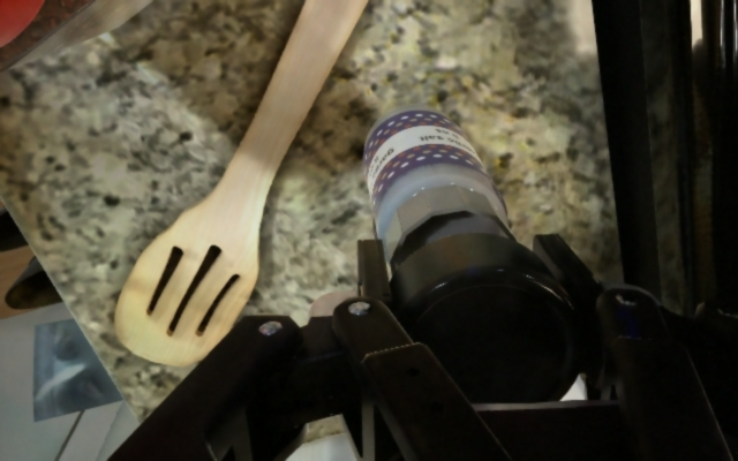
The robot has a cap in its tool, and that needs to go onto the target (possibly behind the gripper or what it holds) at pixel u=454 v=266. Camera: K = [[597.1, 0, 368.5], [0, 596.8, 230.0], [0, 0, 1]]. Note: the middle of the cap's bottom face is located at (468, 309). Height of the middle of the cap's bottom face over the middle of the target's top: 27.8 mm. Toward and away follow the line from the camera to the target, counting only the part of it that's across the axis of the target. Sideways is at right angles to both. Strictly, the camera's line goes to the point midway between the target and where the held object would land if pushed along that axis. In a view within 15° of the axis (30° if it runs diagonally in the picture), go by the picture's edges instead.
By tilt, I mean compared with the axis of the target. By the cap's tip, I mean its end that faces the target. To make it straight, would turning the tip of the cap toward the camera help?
Yes
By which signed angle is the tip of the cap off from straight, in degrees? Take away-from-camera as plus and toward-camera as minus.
+3°
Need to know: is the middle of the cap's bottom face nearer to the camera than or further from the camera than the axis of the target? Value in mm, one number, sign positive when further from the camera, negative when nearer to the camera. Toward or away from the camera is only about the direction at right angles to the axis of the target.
-3.2
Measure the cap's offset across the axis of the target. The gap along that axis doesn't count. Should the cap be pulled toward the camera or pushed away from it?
pushed
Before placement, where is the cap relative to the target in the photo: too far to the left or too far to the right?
It's too far to the left.
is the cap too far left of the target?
yes
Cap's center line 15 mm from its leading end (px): (480, 342)
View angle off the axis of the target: 31°
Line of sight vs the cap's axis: 33°
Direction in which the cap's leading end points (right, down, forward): [-0.04, -0.39, 0.92]
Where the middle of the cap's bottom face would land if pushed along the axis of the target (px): (449, 258)
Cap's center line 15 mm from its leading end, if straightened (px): (481, 345)
